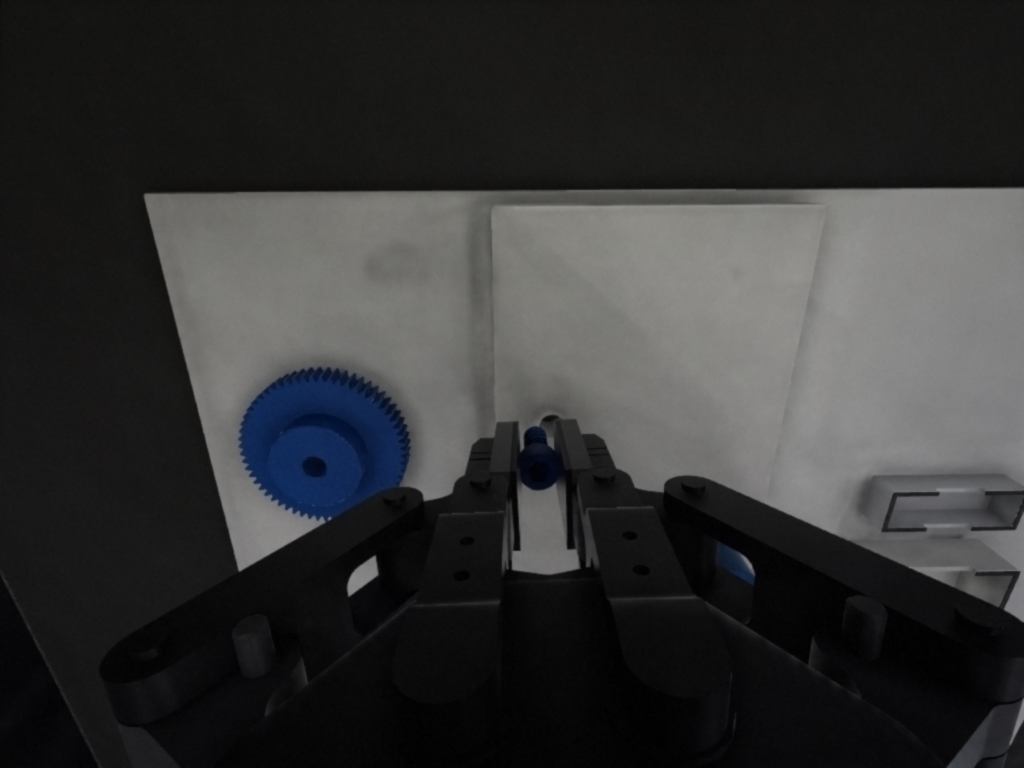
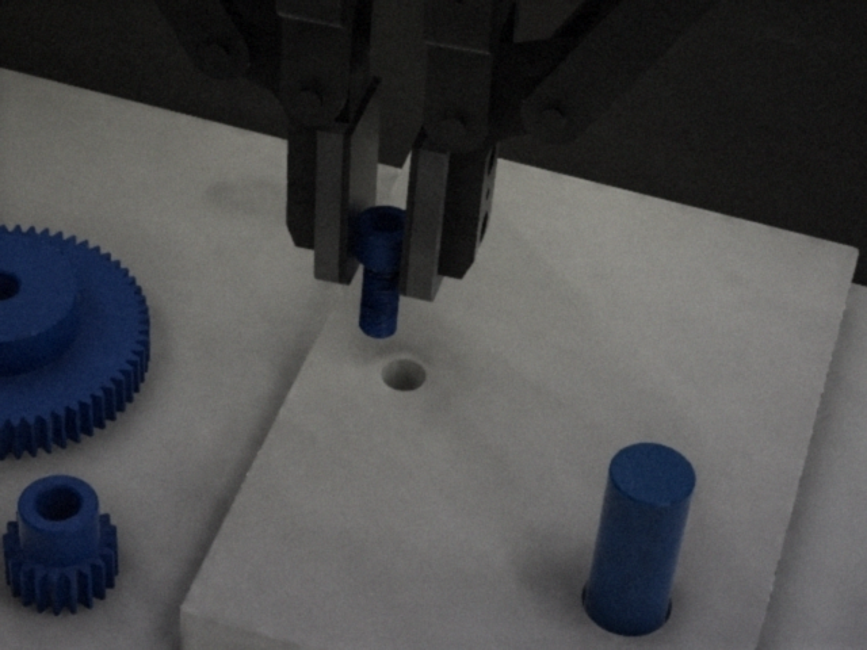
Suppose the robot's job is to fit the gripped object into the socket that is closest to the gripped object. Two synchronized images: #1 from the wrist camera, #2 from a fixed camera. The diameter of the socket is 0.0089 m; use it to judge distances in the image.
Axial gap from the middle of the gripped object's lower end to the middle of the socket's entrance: 10.0 mm
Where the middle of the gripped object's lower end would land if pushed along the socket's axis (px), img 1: (533, 423)
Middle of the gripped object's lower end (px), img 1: (534, 436)
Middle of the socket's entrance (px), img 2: (403, 374)
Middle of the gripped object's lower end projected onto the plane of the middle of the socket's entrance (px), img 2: (374, 361)
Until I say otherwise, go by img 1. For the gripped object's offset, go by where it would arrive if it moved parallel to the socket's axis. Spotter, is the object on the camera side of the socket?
Yes
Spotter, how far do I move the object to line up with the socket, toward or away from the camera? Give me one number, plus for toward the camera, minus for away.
-2.4 mm
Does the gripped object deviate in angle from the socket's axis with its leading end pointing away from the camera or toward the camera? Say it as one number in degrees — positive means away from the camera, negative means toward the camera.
5
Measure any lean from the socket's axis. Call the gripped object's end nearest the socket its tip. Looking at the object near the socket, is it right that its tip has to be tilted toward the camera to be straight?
Yes
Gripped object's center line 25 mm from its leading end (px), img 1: (539, 470)
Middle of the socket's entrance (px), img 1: (551, 426)
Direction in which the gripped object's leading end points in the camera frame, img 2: [-0.09, 0.78, 0.63]
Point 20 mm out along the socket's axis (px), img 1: (557, 454)
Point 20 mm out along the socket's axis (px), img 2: (410, 303)
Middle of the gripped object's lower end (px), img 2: (377, 327)
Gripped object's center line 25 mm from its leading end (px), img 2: (386, 228)
